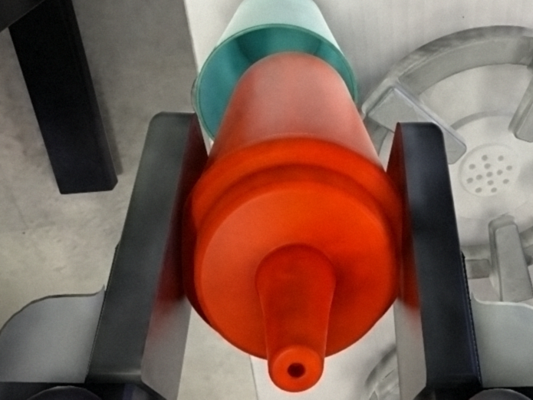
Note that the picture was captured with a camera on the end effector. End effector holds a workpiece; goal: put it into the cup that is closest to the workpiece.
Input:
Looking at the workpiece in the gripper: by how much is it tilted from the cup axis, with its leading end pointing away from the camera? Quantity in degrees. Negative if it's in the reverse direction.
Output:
12
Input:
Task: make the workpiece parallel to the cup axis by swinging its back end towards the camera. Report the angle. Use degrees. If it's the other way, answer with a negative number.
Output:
-12
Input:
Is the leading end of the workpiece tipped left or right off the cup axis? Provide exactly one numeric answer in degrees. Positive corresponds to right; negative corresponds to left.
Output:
0
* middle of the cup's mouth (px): [277, 101]
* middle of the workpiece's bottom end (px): [291, 110]
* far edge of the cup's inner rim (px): [278, 166]
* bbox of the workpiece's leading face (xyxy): [230, 50, 351, 167]
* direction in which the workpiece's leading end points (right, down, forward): [-0.10, -0.24, 0.97]
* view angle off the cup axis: 26°
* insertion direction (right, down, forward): [-0.10, -0.44, 0.89]
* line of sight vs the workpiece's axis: 14°
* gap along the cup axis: 7.2 mm
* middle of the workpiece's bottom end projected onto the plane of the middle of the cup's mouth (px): [291, 99]
